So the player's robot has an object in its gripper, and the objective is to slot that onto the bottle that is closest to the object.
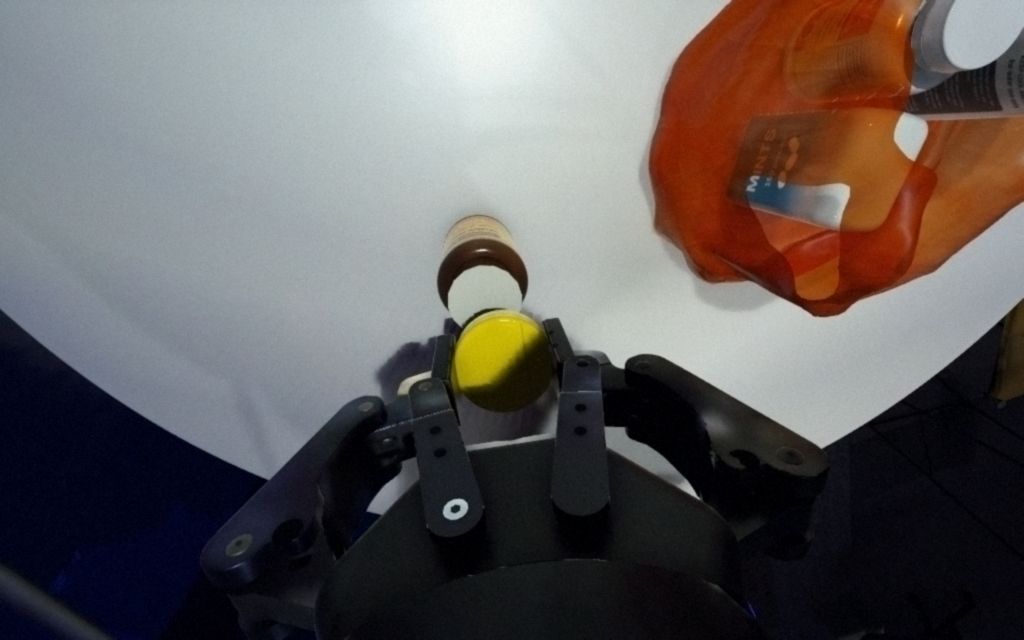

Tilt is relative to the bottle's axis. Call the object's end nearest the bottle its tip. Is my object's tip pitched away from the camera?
Yes.
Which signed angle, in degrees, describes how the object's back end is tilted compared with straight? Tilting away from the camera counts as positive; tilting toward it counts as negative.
-12°
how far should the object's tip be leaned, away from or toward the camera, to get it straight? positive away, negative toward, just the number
-12°
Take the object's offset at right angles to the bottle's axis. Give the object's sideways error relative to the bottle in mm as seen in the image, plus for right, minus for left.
+5 mm
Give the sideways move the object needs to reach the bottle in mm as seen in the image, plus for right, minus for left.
-5 mm
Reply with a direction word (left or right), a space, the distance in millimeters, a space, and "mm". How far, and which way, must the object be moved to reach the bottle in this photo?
left 5 mm
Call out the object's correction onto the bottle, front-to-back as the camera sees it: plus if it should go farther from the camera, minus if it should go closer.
-12 mm
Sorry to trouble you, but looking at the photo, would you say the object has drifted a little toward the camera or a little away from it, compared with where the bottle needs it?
away
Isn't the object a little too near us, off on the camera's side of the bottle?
No
